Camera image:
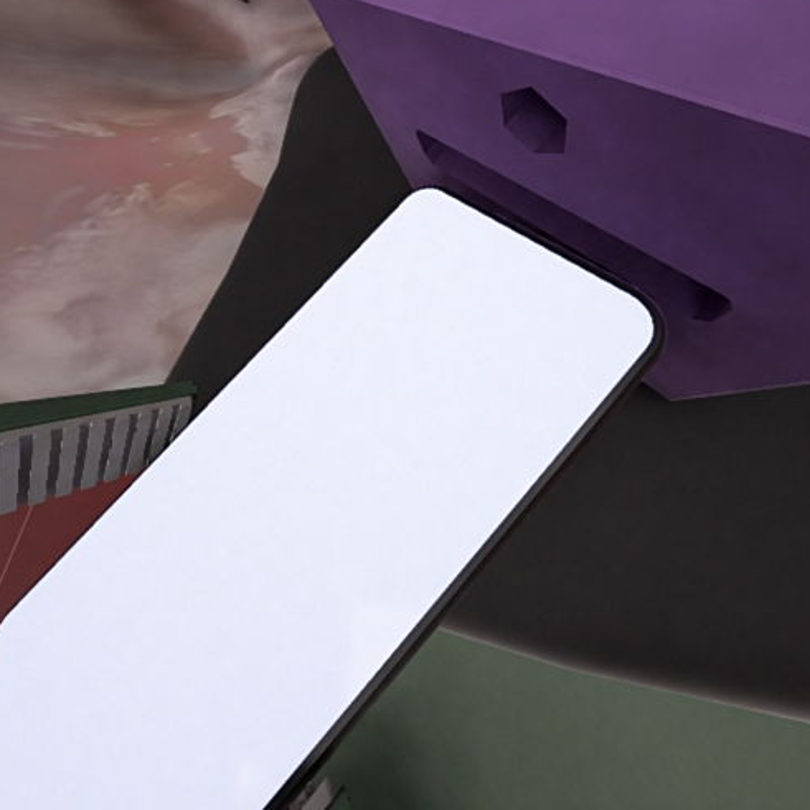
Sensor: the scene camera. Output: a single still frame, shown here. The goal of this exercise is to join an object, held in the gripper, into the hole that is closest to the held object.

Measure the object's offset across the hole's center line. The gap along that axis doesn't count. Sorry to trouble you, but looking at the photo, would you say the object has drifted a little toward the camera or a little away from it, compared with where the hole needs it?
away
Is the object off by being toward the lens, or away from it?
Away from the lens, 6.7 mm.
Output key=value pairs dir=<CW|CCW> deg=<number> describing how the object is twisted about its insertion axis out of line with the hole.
dir=CCW deg=4.9
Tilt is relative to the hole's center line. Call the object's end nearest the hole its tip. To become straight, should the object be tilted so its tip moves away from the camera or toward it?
It should be tilted so its tip moves toward the camera.
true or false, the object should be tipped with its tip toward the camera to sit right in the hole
true
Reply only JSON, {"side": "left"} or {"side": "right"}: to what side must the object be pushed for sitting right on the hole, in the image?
{"side": "left"}
